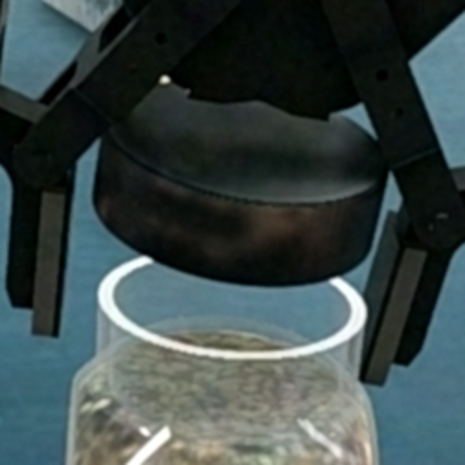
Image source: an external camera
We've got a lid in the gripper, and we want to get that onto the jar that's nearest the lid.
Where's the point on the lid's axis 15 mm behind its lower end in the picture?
(244, 156)

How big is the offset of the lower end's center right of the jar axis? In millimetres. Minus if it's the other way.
-1.4

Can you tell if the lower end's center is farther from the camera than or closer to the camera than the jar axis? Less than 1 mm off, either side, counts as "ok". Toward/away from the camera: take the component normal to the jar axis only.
farther

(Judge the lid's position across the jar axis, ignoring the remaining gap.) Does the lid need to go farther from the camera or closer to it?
Closer to the camera, by 13.7 mm.

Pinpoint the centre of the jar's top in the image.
(232, 300)

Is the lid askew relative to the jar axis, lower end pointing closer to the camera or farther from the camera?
farther

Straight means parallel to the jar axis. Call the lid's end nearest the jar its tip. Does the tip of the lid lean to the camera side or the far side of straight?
It leans to the far side, by 6°.

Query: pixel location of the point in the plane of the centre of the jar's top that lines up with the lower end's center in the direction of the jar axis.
(227, 276)

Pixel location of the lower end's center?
(232, 216)

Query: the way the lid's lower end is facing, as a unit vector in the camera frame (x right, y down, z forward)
[-0.15, 0.81, 0.56]

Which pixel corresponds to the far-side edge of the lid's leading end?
(239, 156)

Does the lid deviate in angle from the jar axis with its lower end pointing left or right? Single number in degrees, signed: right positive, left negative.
-6

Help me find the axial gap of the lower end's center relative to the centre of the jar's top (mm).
14.9 mm
